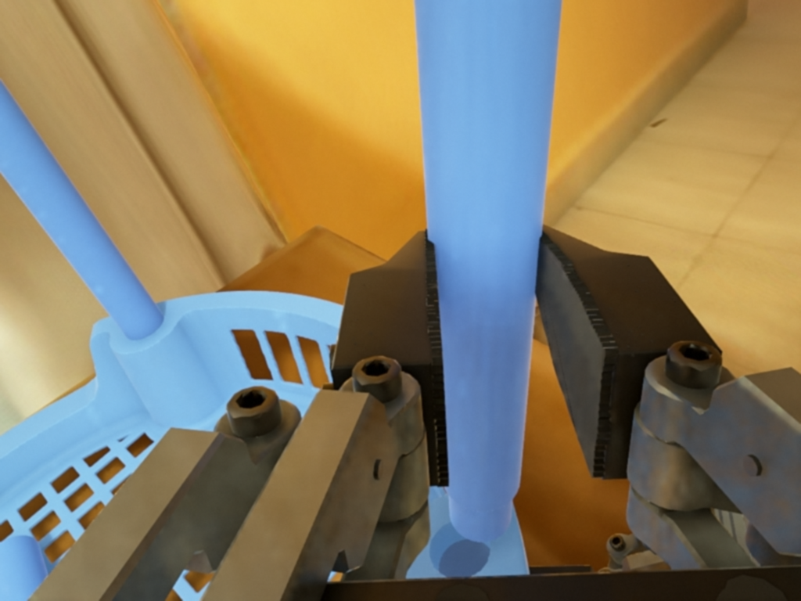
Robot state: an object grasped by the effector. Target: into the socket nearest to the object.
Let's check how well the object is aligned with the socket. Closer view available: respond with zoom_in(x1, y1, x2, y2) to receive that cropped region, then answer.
zoom_in(330, 311, 620, 601)
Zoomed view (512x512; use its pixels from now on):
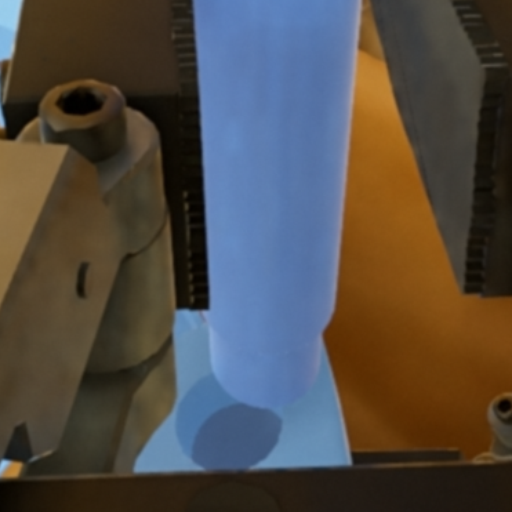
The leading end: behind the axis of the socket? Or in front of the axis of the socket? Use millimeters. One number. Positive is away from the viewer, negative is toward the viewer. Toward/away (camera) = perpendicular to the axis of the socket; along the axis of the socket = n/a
0.6
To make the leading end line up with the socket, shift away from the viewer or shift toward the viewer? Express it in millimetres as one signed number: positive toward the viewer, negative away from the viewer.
0.6
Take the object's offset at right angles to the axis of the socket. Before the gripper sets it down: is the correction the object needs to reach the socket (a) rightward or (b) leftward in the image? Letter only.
b
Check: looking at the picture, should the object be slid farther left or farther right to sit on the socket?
Farther left
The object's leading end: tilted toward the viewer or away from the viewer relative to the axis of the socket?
Away
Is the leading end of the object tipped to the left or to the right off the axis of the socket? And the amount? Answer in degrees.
10.1° left
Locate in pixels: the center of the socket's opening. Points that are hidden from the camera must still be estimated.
(228, 419)
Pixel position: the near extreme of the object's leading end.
(284, 409)
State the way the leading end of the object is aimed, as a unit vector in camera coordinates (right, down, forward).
[0.08, 0.75, 0.66]
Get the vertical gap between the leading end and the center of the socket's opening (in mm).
12.2
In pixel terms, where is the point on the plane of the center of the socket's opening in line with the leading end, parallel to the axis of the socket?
(277, 396)
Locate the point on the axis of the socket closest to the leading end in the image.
(213, 383)
